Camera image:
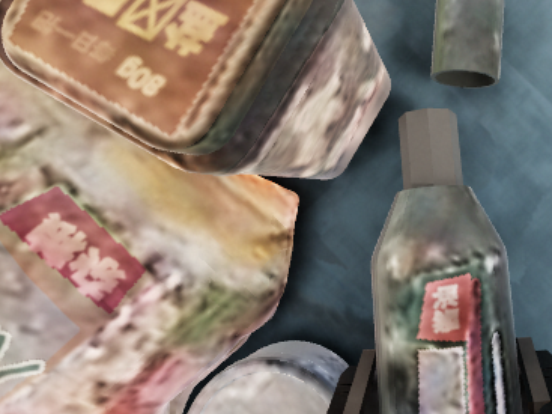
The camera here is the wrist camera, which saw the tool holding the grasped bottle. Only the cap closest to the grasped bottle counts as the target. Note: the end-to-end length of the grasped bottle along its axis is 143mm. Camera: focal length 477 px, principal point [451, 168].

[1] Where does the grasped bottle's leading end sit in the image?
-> [427, 116]
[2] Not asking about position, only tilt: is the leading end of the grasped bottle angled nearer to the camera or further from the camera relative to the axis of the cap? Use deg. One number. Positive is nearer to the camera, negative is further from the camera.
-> -5.2
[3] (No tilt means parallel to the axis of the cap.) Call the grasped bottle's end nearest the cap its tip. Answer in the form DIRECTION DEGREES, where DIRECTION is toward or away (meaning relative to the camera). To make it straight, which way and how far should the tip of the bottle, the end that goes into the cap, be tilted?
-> toward 5.2
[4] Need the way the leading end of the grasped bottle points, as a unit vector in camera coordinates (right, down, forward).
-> [-0.09, -0.98, 0.16]
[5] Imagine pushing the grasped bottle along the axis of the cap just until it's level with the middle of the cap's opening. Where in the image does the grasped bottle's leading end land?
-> [430, 74]
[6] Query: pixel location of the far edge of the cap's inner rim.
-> [463, 87]
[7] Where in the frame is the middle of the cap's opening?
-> [465, 79]
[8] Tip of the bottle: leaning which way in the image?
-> Left
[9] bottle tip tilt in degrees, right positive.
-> -8.7
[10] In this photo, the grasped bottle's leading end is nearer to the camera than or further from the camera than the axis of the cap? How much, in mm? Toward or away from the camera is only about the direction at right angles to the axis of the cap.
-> Unclear from this view: somewhere between 7.0 mm nearer and 3.0 mm further. A closer look or another angle would help.
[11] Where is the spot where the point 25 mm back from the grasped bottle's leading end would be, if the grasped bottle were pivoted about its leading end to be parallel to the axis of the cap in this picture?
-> [422, 180]
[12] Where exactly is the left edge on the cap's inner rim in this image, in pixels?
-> [434, 77]
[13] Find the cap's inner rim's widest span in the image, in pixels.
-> 60
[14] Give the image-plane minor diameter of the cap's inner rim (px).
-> 16
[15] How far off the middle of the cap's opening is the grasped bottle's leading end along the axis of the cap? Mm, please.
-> 16.4 mm
